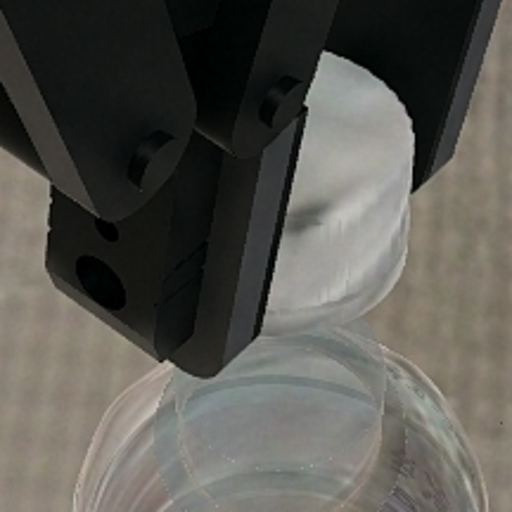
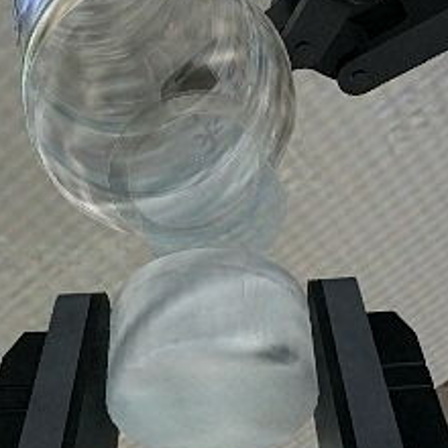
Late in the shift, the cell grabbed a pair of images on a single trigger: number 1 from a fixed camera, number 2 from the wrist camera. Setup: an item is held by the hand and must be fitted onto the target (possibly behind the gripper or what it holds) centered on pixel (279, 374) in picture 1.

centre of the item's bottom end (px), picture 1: [269, 237]
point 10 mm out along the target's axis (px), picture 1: [280, 334]
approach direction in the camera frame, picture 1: [-0.04, 0.48, 0.88]
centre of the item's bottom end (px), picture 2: [210, 319]
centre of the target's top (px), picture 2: [216, 219]
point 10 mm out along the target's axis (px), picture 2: [232, 253]
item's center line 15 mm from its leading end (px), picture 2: [214, 401]
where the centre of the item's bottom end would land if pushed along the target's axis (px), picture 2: [186, 255]
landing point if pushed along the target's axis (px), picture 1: [270, 311]
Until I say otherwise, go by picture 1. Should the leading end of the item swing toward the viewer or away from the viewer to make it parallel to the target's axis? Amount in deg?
away, 15°
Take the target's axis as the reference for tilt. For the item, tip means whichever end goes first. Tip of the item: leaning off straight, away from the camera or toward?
Toward
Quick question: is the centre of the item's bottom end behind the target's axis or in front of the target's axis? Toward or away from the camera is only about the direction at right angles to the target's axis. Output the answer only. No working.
behind
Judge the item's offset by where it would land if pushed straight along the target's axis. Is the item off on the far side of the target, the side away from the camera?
Yes
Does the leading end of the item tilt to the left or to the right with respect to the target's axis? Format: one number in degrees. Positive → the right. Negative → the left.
-1
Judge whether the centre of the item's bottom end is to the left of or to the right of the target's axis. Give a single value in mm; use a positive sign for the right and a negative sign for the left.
-1
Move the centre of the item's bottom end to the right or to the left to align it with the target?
right
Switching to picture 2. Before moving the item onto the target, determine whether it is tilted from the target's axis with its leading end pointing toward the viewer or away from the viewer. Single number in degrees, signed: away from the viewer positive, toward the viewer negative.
-5
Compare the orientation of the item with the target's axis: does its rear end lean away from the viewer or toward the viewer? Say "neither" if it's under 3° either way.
away
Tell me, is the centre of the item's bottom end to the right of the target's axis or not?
no
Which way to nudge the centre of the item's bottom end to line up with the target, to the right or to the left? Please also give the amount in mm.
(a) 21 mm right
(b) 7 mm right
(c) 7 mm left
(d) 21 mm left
b
